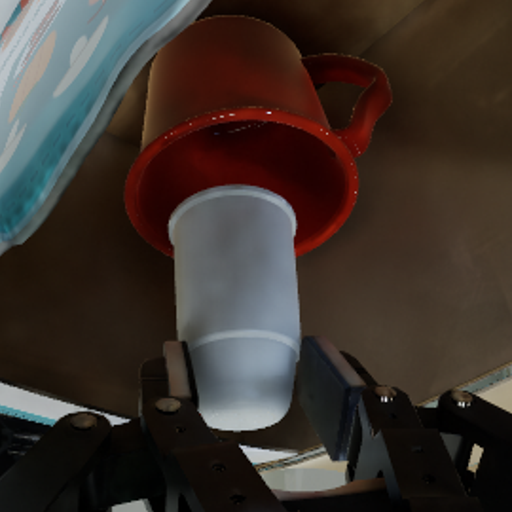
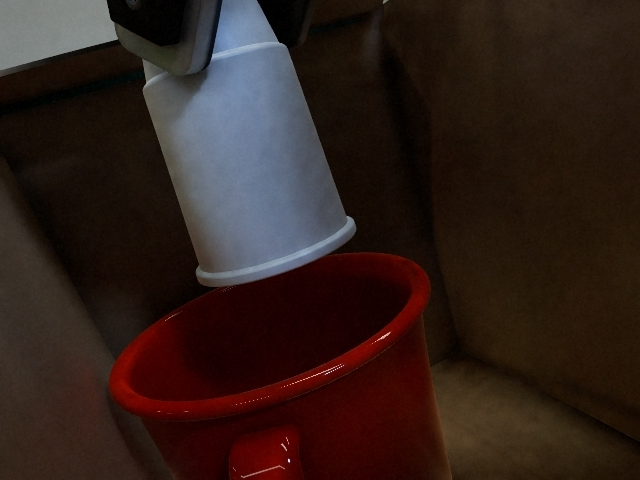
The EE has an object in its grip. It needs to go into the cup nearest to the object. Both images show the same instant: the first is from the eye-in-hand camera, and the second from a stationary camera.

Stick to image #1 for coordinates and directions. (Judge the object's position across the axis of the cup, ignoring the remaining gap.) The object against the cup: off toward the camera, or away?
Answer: toward the camera
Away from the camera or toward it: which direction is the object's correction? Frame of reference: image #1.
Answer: Away from the camera.
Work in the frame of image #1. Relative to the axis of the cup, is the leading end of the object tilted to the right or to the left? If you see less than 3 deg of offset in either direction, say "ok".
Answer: ok
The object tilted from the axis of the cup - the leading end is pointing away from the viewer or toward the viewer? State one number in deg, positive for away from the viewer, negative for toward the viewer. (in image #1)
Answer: -1
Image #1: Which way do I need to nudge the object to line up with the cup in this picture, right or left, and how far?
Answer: Right, 4.8 mm
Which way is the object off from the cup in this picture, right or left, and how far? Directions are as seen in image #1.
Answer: Left, 4.8 mm
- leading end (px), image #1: (232, 224)
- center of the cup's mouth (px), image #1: (243, 203)
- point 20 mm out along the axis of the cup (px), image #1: (247, 245)
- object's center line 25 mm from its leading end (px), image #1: (236, 284)
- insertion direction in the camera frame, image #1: [0.06, -0.80, 0.59]
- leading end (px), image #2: (278, 256)
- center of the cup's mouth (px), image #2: (268, 312)
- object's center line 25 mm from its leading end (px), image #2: (249, 169)
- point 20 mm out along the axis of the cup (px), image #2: (246, 246)
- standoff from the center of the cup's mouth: 14.3 mm
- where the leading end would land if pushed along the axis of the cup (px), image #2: (293, 302)
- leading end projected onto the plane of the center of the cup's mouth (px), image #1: (229, 194)
